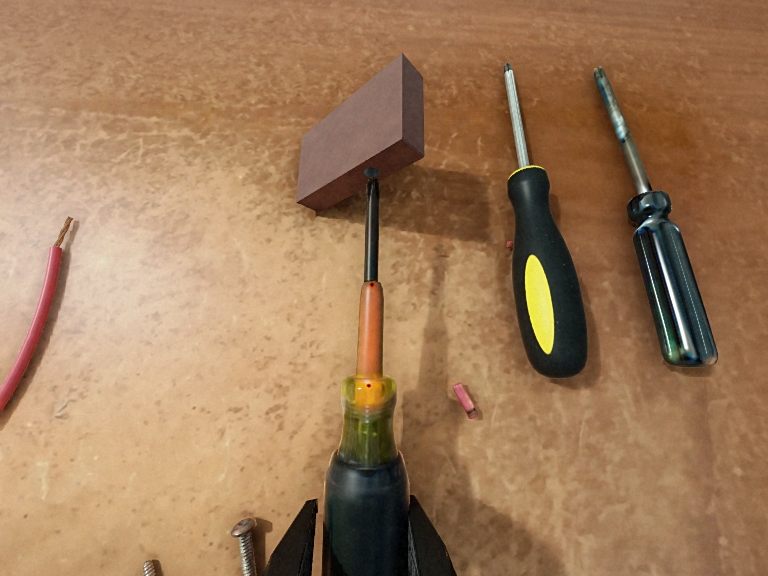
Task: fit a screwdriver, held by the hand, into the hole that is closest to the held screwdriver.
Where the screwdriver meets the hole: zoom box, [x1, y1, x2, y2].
[310, 120, 440, 250]
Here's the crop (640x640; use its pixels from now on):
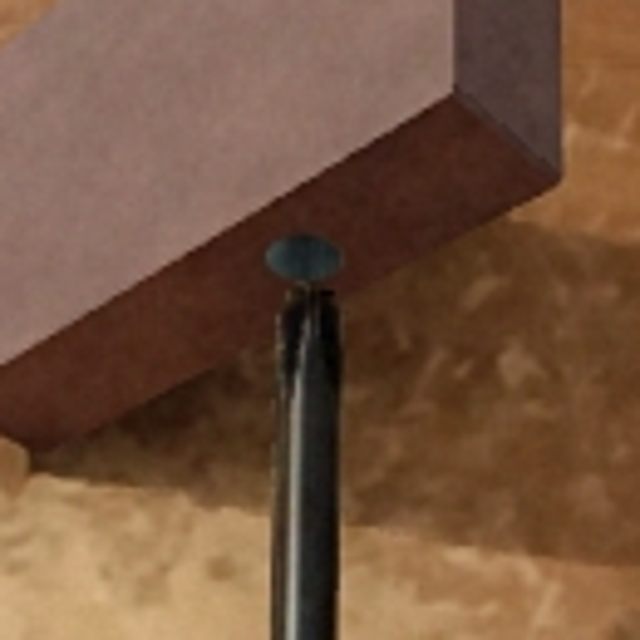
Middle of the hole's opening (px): (304, 258)
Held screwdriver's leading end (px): (312, 288)
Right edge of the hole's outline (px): (341, 260)
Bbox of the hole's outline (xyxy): [266, 235, 340, 280]
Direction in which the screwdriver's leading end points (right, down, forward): [0.02, -0.99, 0.15]
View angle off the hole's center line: 55°
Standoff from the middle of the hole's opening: 4 mm
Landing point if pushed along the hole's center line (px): (313, 240)
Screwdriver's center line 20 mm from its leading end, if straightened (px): (304, 545)

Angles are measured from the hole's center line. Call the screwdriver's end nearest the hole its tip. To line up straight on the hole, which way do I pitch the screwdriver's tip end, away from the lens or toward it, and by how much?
Away from the lens, 6°

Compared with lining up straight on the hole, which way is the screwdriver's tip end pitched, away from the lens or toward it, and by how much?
Toward the lens, 6°

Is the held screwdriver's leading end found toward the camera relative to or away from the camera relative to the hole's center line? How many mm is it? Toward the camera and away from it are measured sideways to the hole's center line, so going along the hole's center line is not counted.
Toward, 2 mm

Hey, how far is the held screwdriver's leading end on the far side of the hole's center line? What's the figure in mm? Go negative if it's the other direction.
-2
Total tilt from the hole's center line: 6°
